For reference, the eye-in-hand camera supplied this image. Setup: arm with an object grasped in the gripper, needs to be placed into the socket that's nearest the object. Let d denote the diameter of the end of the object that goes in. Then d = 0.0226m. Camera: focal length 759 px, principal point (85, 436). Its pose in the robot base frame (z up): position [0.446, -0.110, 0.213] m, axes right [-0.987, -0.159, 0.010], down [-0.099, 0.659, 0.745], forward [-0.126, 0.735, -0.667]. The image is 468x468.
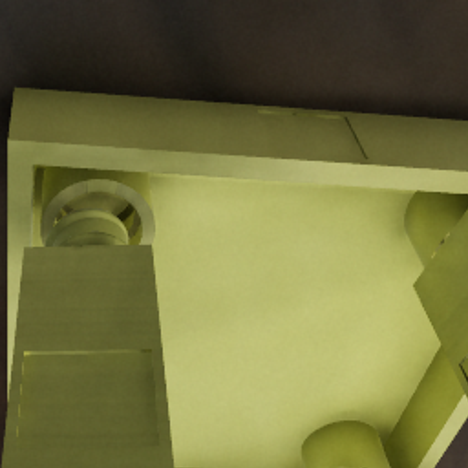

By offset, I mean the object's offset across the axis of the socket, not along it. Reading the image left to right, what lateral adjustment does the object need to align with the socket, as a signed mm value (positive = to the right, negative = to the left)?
+2.2 mm
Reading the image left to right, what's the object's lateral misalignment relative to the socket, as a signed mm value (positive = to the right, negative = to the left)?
-2.2 mm
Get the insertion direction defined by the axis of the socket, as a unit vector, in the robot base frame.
[0.00, 0.00, -1.00]
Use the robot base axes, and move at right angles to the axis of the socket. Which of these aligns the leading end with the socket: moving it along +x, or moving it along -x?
-x
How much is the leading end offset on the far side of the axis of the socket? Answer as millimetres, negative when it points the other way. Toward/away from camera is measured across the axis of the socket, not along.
-2.8
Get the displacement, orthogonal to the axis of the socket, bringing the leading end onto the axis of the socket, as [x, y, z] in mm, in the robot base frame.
[-2.7, 2.4, 0.0]
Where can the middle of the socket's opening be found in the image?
(97, 232)
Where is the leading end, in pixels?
(90, 239)
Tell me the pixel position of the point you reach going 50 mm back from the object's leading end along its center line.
(90, 364)
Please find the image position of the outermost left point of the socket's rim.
(53, 233)
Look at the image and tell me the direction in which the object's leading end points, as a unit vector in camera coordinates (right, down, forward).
[0.00, -0.74, 0.68]
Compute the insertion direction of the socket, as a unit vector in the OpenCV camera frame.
[-0.01, -0.75, 0.67]
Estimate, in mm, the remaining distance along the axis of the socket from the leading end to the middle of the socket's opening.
7.8 mm
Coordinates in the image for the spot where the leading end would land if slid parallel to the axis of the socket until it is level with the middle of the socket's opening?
(89, 223)
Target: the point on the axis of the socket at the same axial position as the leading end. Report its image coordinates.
(98, 248)
